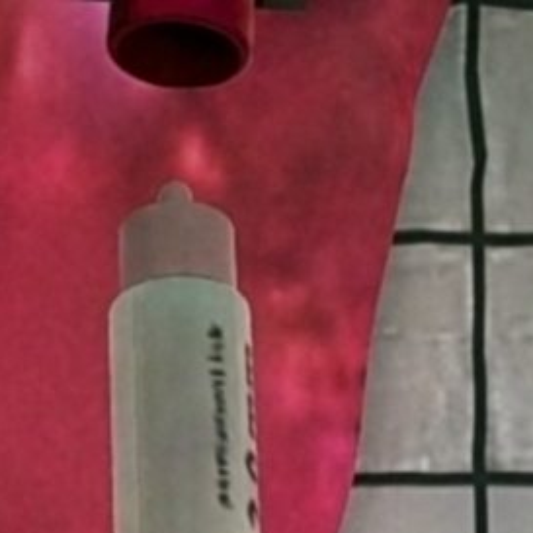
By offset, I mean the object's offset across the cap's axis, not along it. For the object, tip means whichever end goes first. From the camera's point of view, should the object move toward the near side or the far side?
Toward the far side.
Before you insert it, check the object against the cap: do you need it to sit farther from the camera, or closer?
Farther
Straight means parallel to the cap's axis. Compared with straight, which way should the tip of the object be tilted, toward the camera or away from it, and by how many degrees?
Toward the camera, 8°
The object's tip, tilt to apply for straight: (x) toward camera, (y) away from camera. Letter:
x
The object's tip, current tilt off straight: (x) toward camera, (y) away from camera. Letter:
y
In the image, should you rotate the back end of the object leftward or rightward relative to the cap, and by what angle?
Leftward, 5°
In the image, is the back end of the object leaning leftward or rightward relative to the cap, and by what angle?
Rightward, 5°
